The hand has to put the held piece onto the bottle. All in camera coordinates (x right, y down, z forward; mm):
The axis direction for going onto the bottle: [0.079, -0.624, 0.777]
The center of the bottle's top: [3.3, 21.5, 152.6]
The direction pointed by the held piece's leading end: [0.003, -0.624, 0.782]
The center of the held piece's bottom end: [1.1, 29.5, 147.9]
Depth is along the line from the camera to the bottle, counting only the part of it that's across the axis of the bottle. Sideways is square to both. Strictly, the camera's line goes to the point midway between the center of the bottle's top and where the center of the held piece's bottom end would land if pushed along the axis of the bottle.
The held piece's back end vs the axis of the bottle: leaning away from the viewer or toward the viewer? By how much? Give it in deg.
0°

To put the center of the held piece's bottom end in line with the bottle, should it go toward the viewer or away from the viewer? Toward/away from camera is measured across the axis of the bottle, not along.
toward

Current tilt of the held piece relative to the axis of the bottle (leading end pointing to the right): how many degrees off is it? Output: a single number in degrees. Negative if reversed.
-4

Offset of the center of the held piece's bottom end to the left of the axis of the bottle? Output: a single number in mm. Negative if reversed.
1.4
